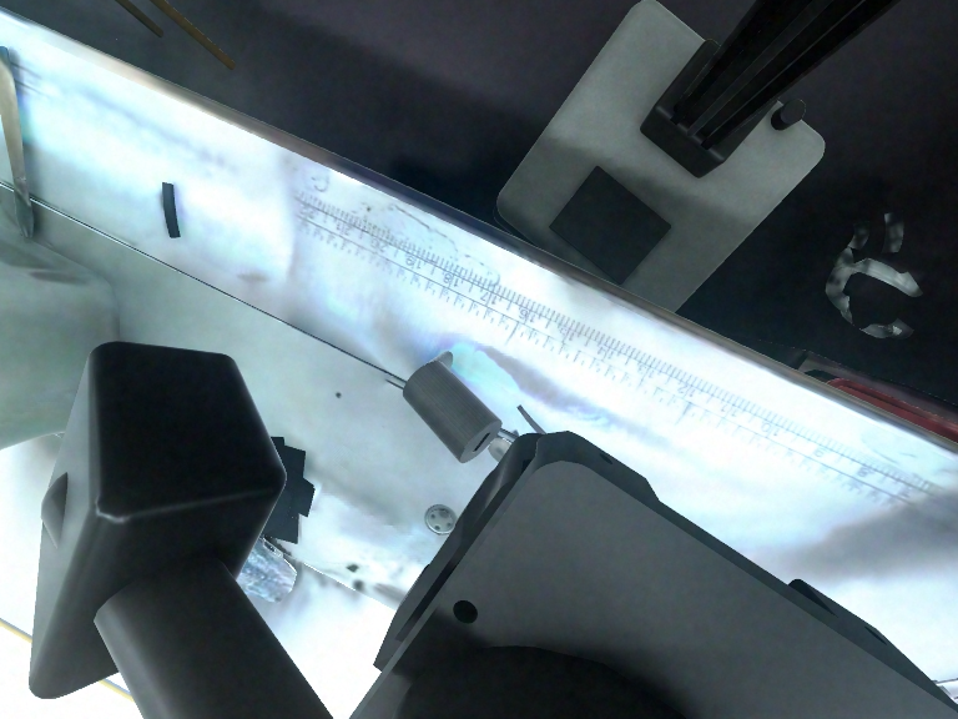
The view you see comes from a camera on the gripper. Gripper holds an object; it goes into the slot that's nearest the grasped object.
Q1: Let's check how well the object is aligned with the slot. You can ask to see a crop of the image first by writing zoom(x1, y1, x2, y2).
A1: zoom(440, 370, 570, 500)
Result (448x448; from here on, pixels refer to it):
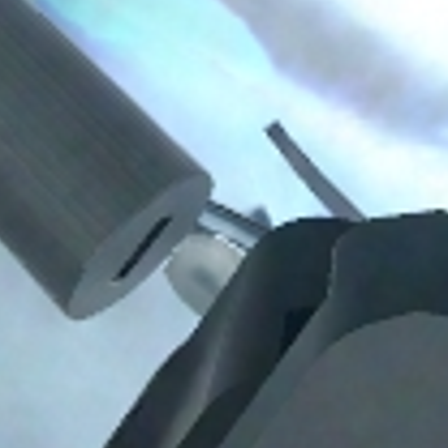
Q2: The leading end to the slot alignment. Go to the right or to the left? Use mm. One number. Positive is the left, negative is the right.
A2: 3.6
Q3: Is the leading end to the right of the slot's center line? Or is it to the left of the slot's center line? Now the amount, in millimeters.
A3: 3.6 mm right
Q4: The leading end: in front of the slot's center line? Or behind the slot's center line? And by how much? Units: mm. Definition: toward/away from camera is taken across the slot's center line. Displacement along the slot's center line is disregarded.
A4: Unclear from this view: probably between 6.0 mm in front and 4.0 mm behind. A closer look or another angle would help.
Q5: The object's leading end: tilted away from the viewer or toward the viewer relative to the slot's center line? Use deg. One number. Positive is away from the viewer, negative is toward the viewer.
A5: -4
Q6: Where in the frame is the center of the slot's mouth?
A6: (143, 248)
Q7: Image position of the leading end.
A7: (178, 248)
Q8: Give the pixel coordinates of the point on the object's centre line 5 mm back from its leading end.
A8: (205, 271)
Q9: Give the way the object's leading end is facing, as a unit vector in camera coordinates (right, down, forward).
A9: [-0.76, -0.56, 0.34]
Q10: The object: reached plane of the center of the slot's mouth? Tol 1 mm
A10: no
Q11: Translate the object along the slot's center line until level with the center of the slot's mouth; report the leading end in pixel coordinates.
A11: (160, 230)
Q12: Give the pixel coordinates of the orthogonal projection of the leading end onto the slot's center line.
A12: (160, 267)
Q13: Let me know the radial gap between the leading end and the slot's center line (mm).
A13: 3.6
